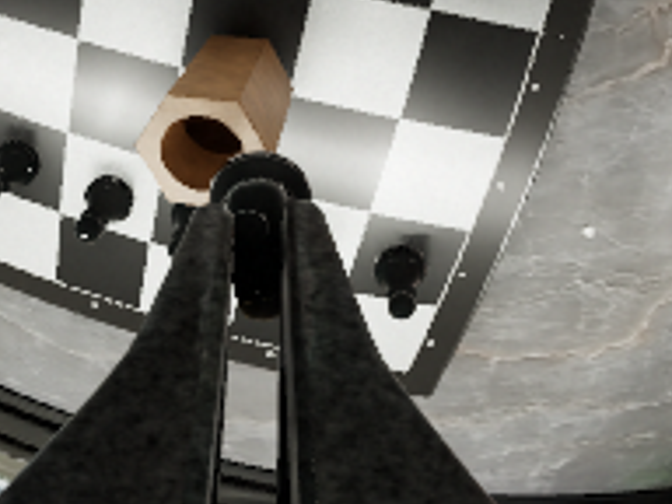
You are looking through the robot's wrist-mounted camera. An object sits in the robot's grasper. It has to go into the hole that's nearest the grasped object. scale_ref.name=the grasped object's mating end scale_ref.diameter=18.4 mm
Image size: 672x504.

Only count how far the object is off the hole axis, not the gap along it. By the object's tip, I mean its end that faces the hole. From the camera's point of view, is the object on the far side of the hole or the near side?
The near side
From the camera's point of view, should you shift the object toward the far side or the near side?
The far side
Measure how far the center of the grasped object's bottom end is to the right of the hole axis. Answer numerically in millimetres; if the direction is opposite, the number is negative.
13
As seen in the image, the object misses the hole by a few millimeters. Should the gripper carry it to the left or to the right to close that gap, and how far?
To the left, 13 mm
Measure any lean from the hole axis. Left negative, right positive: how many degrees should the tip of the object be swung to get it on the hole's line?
7.4°
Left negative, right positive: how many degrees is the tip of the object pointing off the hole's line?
-7.4°
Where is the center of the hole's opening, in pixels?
(201, 154)
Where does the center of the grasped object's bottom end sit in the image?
(260, 189)
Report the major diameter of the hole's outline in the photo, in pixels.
88
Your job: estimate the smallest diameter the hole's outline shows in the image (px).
74
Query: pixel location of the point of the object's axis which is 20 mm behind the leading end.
(258, 254)
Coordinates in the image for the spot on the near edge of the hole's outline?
(215, 119)
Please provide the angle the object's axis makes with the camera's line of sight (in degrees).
31.4
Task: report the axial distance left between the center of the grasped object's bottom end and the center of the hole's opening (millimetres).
21
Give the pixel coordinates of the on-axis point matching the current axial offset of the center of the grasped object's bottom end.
(176, 203)
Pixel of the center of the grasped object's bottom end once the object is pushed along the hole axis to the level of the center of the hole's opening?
(275, 140)
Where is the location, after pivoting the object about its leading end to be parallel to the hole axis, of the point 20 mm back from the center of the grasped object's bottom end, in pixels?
(241, 252)
